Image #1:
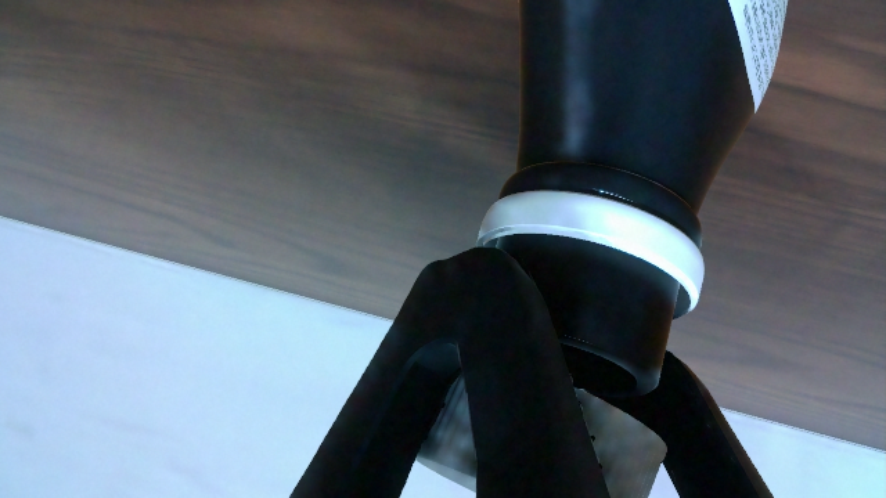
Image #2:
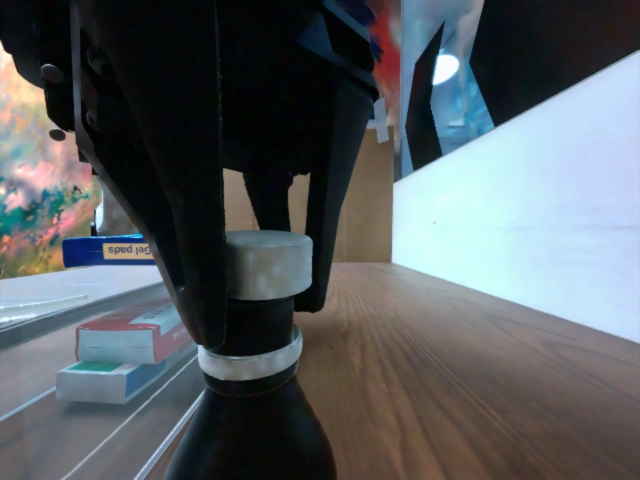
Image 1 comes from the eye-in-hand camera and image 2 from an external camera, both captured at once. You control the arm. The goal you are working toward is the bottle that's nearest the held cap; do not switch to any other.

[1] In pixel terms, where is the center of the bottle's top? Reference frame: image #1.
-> [560, 365]
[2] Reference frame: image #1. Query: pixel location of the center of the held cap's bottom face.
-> [553, 403]
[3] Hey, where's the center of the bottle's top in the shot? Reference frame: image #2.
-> [252, 295]
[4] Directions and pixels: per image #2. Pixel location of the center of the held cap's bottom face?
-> [261, 280]
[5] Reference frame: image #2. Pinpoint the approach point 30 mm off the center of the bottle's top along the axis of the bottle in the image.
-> [252, 196]
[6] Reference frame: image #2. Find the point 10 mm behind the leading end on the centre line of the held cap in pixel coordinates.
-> [262, 248]
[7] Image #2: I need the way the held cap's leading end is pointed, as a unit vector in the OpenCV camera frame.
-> [-0.05, 0.99, 0.16]
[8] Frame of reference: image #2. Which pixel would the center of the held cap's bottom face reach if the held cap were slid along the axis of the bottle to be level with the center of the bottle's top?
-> [261, 294]
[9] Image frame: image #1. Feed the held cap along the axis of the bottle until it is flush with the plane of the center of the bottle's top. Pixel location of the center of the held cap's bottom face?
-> [561, 371]
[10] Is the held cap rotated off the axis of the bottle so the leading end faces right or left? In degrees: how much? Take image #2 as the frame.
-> left, 1°
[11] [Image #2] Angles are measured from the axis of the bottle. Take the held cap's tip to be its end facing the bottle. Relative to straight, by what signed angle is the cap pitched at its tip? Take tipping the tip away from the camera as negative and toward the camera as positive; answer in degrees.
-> -8°
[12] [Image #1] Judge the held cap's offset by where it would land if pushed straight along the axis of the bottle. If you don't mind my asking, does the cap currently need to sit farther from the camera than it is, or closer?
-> closer
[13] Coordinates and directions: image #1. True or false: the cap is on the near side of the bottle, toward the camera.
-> False
